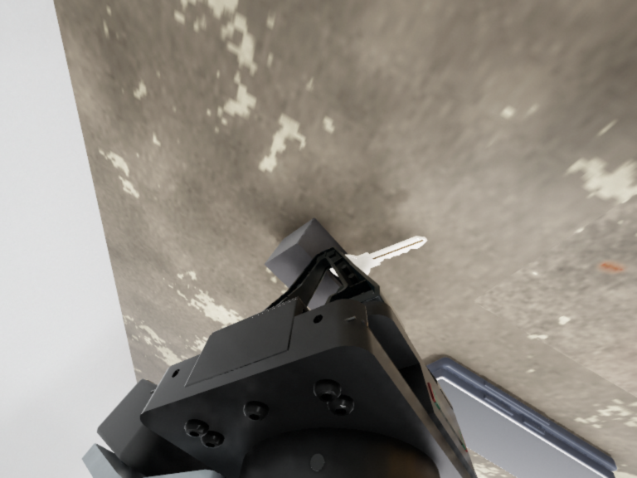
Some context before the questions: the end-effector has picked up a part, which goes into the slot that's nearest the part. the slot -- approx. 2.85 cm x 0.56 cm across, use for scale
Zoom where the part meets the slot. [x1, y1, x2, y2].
[280, 190, 460, 370]
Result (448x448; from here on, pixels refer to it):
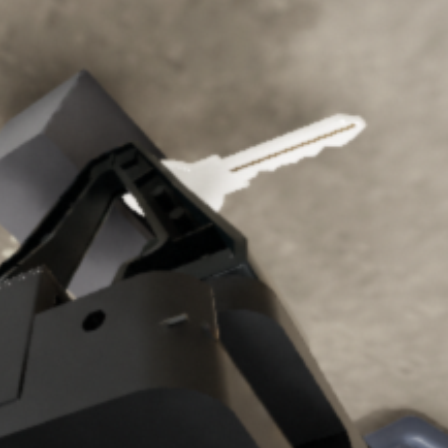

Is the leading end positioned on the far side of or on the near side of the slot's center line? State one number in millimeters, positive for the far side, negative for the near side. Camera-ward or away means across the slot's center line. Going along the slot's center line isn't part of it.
-6.9

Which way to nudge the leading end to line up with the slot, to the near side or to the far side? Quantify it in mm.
6.9 mm to the far side

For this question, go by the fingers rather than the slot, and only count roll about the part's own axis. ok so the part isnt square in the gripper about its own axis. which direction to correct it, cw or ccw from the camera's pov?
cw

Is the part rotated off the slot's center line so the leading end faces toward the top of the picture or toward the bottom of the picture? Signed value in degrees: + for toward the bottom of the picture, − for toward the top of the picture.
-3

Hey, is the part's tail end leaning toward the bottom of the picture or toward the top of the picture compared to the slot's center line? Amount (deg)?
3 deg down

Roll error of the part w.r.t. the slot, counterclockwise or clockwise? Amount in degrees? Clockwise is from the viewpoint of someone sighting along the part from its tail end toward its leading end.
17 deg counterclockwise
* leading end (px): [133, 207]
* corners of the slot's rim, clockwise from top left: [105, 164], [173, 237], [168, 251], [98, 178]
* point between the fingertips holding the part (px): [143, 206]
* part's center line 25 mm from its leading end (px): [213, 177]
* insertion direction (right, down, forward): [-0.67, 0.41, 0.62]
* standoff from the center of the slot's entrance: 4.7 mm
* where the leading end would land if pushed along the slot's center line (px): [120, 213]
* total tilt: 3 deg
